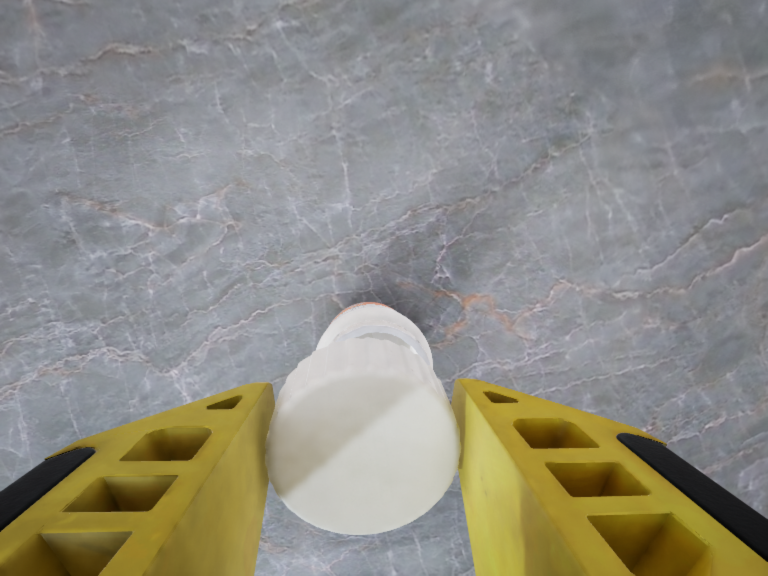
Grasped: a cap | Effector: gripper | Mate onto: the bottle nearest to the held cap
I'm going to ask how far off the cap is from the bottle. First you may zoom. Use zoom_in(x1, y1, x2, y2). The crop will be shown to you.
zoom_in(190, 240, 480, 530)
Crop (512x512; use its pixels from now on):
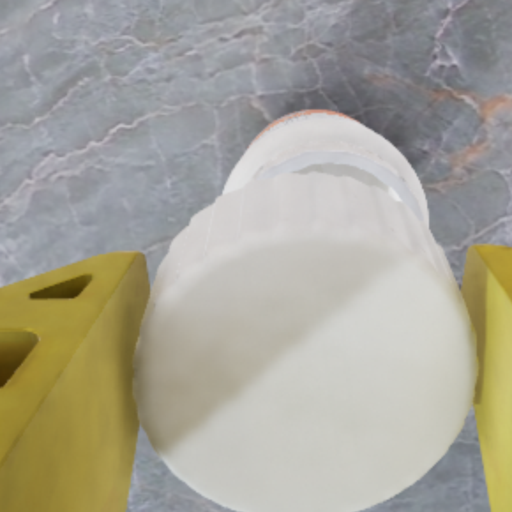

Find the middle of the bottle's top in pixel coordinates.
(329, 251)

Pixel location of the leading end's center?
(305, 312)

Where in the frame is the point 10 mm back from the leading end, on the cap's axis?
(307, 358)

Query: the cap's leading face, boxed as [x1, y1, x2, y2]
[151, 171, 453, 439]

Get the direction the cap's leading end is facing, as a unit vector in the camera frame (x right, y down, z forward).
[-0.08, -0.26, 0.96]

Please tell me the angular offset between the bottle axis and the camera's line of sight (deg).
13.6

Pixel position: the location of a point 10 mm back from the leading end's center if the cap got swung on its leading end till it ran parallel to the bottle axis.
(305, 339)

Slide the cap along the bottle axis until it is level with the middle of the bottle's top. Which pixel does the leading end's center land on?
(304, 264)

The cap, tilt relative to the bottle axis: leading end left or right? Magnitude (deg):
1.3 deg left

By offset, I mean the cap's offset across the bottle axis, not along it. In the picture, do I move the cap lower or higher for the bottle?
Move it higher in the picture.

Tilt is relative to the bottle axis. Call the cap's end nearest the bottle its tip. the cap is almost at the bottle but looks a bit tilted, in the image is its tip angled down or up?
its tip is angled up.

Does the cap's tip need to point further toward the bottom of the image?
Yes
